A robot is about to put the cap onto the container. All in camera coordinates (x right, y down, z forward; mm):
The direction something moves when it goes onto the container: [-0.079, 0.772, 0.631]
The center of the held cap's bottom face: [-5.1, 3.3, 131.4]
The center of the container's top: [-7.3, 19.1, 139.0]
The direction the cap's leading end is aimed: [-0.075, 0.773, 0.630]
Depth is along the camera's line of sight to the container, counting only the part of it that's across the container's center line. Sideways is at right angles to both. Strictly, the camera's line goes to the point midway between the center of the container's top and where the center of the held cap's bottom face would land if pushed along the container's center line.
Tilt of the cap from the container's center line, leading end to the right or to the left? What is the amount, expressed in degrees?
right, 0.2 degrees
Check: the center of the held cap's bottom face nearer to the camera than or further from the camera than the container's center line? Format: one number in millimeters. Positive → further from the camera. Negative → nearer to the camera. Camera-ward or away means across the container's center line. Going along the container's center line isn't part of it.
4.2
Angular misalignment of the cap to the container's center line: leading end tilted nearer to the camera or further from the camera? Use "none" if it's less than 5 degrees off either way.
none
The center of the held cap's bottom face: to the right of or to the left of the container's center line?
right
